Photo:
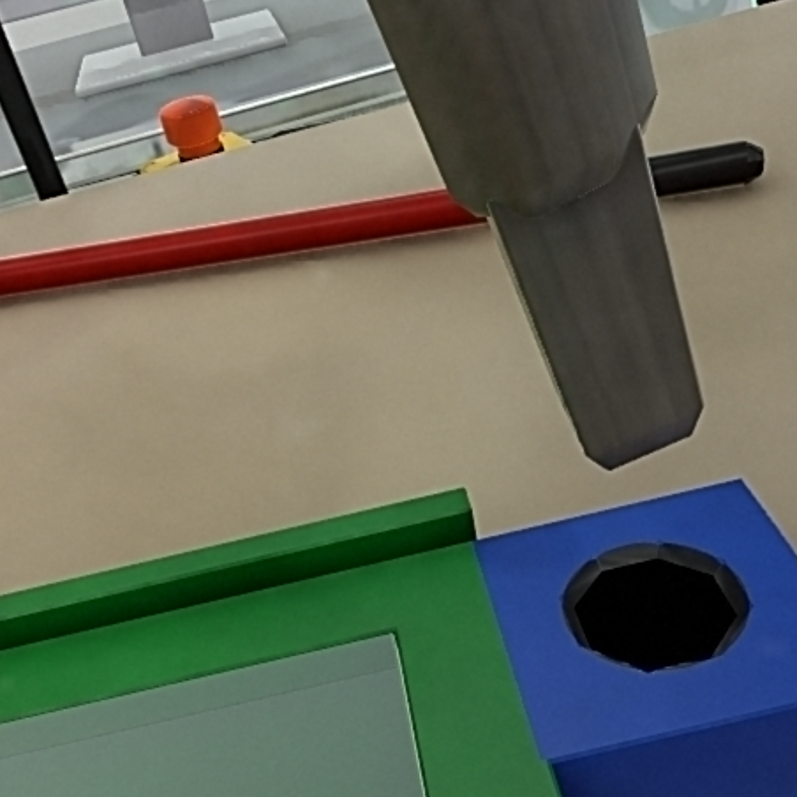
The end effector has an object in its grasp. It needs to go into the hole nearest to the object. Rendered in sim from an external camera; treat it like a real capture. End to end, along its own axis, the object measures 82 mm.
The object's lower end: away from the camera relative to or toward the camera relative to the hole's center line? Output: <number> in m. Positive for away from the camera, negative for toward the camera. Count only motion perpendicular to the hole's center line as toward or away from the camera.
-0.0048
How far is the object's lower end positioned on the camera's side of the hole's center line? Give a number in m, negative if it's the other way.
+0.0048
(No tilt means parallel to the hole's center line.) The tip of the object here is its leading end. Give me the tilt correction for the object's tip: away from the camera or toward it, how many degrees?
Toward the camera, 10°
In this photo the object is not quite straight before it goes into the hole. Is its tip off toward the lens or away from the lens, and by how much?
Away from the lens, 10°
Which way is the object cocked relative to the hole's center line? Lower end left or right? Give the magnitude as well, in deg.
Right, 12°
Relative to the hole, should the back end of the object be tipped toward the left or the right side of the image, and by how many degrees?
Toward the right side, 12 degrees
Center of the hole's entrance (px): (653, 601)
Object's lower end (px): (636, 428)
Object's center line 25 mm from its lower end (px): (521, 72)
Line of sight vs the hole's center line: 45°
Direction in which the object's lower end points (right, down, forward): [0.41, 0.58, 0.71]
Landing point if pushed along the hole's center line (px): (638, 641)
